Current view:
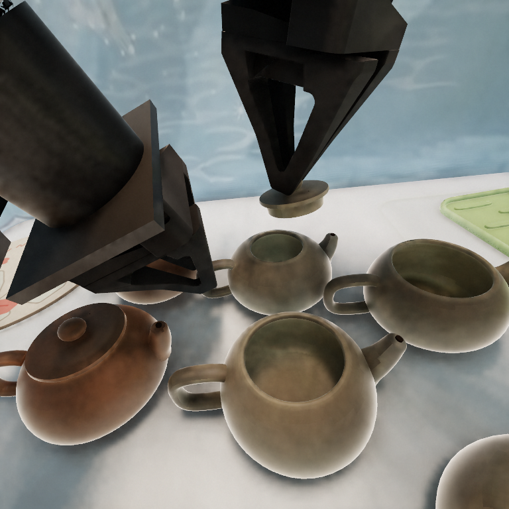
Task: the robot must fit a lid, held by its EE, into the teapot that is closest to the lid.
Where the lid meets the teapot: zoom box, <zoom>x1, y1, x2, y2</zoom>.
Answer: <zoom>190, 120, 380, 310</zoom>
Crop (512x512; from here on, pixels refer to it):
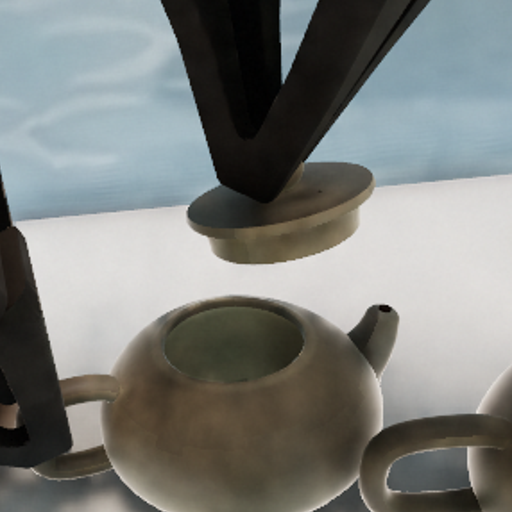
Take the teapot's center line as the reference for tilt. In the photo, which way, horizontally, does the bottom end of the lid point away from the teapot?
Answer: Right
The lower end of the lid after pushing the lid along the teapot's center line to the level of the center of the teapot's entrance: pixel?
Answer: [287, 347]
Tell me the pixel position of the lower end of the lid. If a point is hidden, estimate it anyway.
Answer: [284, 234]
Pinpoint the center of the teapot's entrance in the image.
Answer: [231, 338]
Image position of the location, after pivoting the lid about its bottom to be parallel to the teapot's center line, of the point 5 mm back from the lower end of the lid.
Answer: [283, 215]
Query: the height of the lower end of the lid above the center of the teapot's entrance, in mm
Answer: 34 mm
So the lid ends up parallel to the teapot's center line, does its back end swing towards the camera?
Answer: Yes
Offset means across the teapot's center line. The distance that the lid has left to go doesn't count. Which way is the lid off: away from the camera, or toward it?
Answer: toward
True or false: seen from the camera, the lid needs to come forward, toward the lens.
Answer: False
